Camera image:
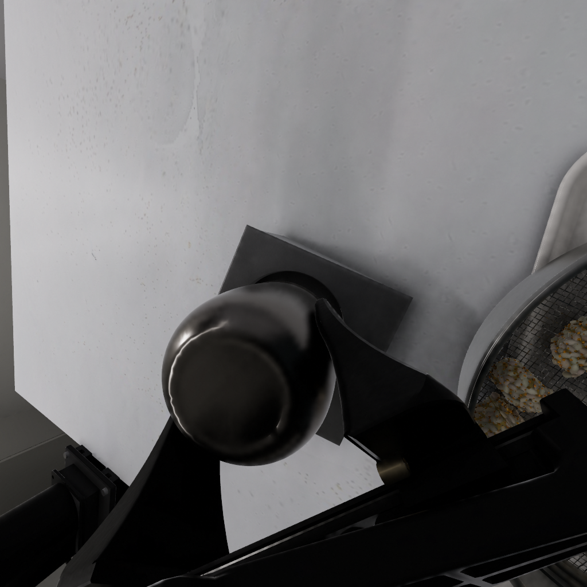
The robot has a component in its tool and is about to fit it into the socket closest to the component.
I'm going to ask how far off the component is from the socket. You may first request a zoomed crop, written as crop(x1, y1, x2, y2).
crop(230, 190, 460, 420)
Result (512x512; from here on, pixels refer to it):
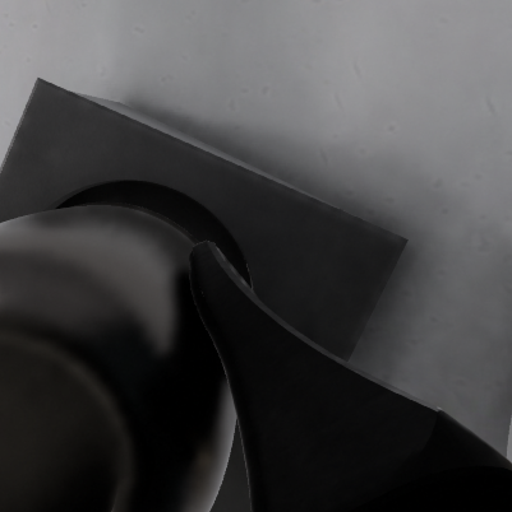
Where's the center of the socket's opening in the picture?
[125, 307]
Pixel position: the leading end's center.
[110, 325]
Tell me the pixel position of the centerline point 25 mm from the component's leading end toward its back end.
[84, 357]
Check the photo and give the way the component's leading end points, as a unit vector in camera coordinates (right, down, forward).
[0.19, -0.15, 0.97]
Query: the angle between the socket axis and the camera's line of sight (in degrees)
14
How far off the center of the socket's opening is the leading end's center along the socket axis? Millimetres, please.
Can't tell exactly when looking along the axis: probably 0 to 10 mm. A side view would help.
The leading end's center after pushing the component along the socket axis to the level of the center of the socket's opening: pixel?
[113, 320]
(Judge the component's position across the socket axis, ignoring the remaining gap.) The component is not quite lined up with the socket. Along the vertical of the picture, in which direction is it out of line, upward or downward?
Downward
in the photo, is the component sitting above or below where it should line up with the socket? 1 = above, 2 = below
2
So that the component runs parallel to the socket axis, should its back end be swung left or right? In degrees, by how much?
4° right
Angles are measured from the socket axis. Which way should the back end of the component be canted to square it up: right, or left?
It should be canted right.
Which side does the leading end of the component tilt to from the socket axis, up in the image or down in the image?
up
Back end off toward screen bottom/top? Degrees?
Toward screen bottom, 5°
